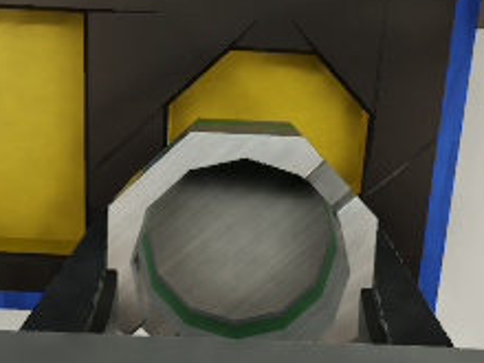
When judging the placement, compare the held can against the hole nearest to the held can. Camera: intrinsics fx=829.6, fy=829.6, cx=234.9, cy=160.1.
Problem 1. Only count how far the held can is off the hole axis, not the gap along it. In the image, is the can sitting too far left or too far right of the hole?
Left
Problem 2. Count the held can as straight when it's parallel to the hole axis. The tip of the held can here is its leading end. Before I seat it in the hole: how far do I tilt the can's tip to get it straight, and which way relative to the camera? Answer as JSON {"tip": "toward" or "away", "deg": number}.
{"tip": "toward", "deg": 12}
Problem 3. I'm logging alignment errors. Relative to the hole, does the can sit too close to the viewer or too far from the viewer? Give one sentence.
It sits too far from the viewer.
